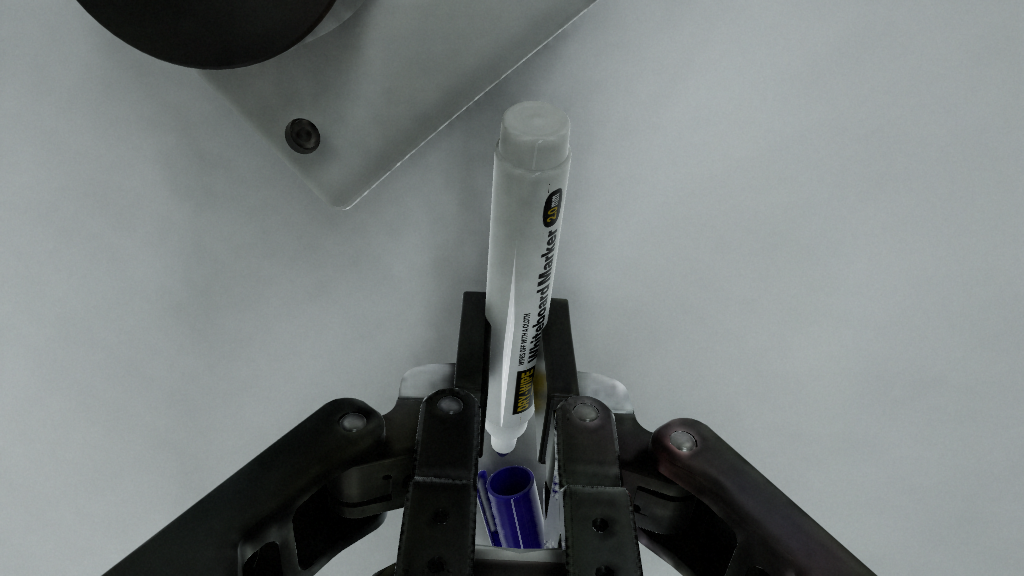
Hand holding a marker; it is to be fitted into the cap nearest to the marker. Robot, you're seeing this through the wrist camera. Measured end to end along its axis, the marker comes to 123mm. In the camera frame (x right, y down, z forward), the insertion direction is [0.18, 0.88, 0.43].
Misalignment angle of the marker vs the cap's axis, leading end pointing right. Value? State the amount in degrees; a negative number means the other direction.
-9
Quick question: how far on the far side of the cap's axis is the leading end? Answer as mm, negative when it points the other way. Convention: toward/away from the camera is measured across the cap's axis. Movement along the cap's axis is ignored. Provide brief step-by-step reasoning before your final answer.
Leading end at (502, 455), cap at (510, 481)
Gap along the axis ≈ 12.9 mm
Pushed straight in, it lands at (509, 487)
Its miss has a component of 6.2 px toward the camera
Scale that way ≈ 2.12 px/mm
Offset = 6.2 / 2.12 = 2.9 mm
Answer: -2.9
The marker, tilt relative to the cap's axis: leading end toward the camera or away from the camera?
away
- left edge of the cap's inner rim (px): (489, 486)
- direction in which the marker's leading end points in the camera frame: [-0.06, 0.67, 0.74]
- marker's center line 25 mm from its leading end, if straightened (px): (486, 387)
